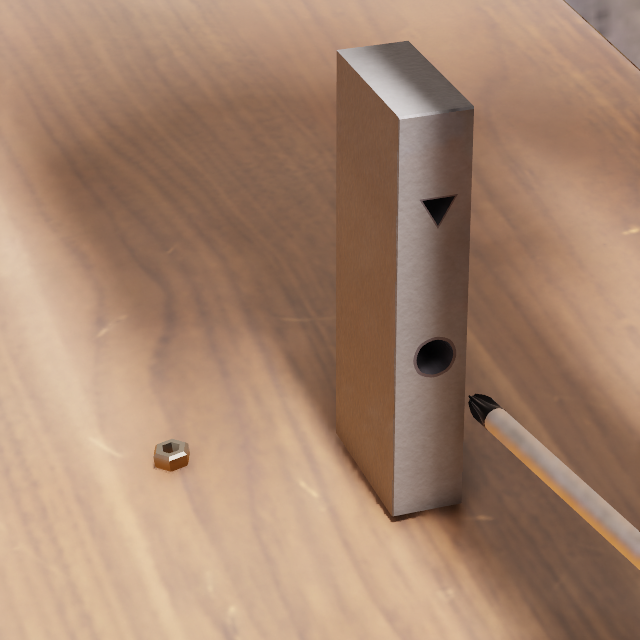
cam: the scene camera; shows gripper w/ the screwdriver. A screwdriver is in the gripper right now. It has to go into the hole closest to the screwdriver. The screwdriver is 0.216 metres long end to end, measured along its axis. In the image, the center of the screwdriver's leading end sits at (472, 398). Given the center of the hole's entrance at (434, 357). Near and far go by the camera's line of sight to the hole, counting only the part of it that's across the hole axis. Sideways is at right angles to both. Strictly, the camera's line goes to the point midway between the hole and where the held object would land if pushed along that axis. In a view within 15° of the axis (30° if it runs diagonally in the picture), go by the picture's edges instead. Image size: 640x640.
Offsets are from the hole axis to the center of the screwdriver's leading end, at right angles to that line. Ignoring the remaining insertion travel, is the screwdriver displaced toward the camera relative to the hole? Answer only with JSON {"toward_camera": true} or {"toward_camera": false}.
{"toward_camera": false}

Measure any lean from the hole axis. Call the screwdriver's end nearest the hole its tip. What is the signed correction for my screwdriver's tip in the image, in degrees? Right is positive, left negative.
6°

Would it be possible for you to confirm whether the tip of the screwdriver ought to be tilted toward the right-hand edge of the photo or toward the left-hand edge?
It ought to be tilted toward the right-hand edge.

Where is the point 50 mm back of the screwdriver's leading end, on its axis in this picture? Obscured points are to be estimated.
(585, 502)

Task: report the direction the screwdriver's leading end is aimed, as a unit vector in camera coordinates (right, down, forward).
[-0.44, -0.42, 0.79]

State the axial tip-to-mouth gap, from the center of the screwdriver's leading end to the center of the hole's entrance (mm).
10 mm

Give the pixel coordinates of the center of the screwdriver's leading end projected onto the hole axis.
(450, 376)

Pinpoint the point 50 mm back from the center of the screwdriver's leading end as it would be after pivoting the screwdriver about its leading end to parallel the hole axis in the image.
(559, 509)

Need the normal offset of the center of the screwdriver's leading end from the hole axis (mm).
9 mm
